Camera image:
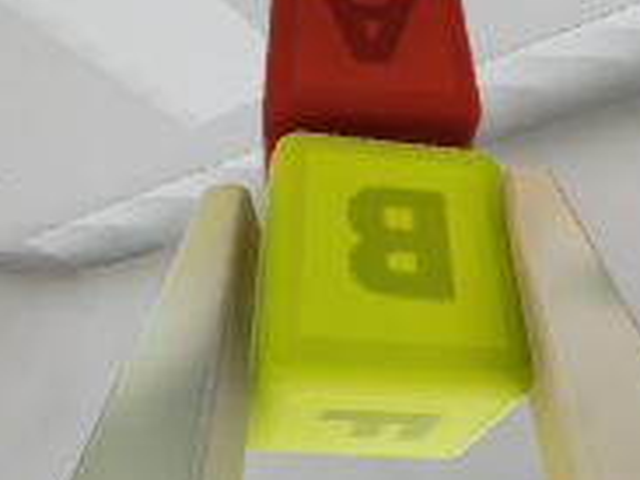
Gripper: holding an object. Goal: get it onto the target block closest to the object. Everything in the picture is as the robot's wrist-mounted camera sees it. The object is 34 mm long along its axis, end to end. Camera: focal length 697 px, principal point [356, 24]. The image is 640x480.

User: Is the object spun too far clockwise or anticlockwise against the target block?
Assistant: clockwise
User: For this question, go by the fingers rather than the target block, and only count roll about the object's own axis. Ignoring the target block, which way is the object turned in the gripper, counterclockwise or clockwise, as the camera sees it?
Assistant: It's turned clockwise in the gripper.
